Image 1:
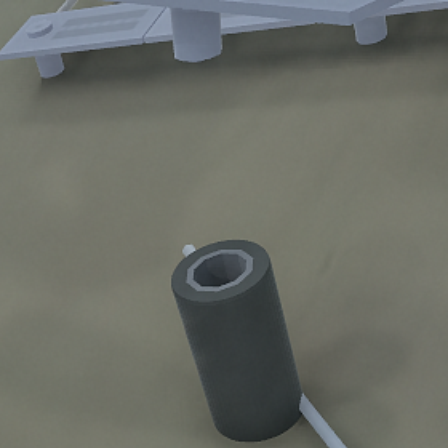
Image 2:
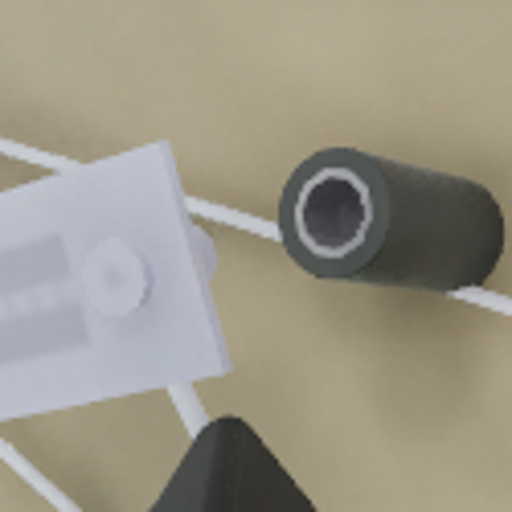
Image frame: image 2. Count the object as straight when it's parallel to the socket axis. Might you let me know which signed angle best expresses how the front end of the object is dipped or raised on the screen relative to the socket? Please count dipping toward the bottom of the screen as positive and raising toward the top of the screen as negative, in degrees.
-13°
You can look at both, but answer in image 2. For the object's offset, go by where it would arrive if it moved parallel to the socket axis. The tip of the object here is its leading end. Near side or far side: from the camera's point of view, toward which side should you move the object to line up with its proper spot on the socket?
Far side
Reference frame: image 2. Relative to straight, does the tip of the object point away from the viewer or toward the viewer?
away
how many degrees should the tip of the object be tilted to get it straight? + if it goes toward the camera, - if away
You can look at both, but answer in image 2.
+5°
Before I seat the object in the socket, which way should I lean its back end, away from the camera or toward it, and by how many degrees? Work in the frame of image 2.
Away from the camera, by 5 degrees.
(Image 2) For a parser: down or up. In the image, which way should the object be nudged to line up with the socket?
up
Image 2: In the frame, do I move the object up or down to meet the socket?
up
